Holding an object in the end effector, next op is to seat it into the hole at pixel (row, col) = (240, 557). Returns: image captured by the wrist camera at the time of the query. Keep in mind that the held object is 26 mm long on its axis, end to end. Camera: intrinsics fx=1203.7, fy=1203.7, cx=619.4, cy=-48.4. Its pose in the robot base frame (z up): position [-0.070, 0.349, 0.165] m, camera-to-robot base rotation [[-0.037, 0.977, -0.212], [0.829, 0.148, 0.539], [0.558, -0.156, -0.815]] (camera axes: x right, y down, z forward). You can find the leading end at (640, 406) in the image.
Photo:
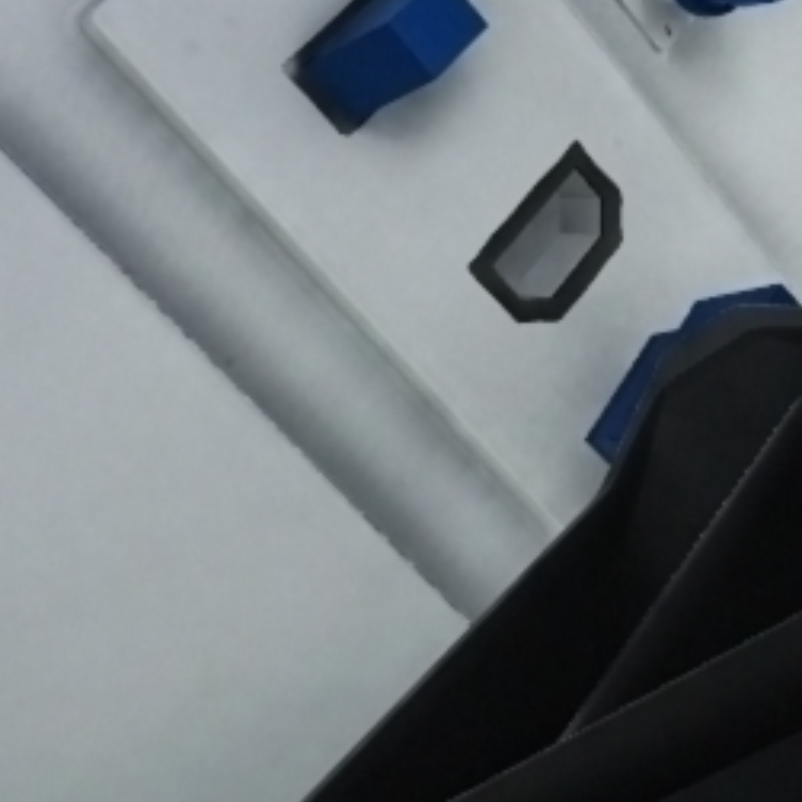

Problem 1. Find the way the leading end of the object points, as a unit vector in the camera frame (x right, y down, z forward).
[-0.56, 0.35, 0.75]
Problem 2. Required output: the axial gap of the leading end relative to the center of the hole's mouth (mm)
12.7
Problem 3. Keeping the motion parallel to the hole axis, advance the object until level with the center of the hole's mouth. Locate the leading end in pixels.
(586, 392)
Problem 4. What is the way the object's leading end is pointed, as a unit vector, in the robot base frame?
[0.20, 0.00, -0.98]
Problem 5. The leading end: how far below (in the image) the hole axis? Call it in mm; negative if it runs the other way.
18.8
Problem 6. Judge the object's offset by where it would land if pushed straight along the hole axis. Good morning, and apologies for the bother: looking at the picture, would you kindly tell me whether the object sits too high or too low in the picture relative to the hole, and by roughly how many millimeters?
Too low, by 18.8 mm
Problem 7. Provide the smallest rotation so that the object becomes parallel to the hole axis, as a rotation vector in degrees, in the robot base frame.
[0, 12, 0]
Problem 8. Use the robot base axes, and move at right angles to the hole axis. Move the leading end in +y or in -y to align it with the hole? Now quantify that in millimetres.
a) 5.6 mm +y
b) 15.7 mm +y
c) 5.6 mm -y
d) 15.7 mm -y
c
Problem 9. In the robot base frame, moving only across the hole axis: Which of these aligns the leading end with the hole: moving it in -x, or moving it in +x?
-x
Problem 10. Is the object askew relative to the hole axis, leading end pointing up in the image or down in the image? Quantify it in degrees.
12° down
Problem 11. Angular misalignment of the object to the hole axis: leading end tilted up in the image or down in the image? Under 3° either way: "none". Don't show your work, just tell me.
Down
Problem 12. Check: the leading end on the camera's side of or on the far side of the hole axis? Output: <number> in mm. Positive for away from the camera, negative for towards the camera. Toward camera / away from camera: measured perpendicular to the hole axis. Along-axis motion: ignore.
8.6
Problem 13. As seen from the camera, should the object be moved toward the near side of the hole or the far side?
near
